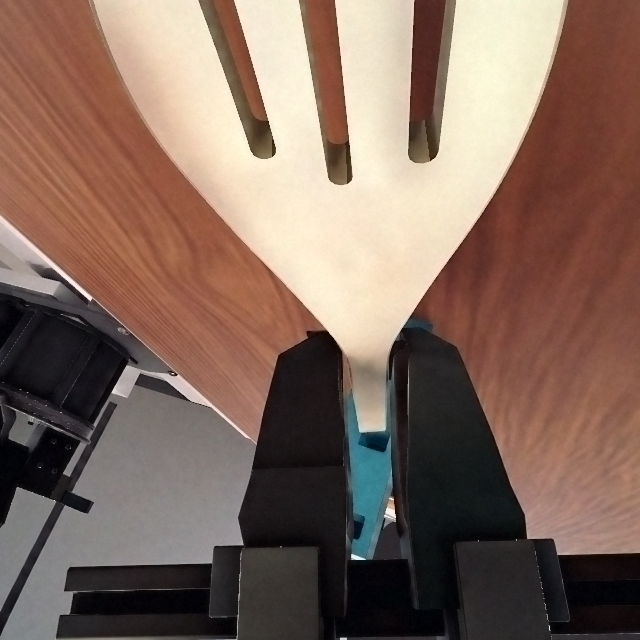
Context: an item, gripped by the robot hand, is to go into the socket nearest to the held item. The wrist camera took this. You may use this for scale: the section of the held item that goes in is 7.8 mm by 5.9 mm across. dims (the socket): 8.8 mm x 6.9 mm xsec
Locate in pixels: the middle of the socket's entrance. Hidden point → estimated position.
(374, 438)
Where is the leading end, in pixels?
(371, 422)
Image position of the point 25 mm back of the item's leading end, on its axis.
(369, 400)
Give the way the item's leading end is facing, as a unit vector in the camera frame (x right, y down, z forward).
[0.12, 0.39, 0.91]
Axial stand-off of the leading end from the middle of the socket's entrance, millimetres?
Hard to tell when looking along the axis: roughly 13 to 31 mm. A side view would settle it.
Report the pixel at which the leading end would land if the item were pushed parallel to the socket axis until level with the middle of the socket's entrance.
(374, 438)
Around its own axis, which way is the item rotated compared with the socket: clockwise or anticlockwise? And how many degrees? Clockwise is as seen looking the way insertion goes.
20° anticlockwise
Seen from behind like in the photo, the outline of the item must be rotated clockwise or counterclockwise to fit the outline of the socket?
clockwise
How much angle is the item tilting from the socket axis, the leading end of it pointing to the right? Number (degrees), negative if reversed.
-1
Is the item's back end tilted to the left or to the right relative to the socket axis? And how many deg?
1° right
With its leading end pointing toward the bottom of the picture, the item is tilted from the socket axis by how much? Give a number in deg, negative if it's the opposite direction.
-4
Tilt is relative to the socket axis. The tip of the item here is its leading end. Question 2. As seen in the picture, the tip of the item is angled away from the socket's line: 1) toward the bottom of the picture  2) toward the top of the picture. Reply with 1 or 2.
2
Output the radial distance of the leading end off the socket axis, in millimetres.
0.1
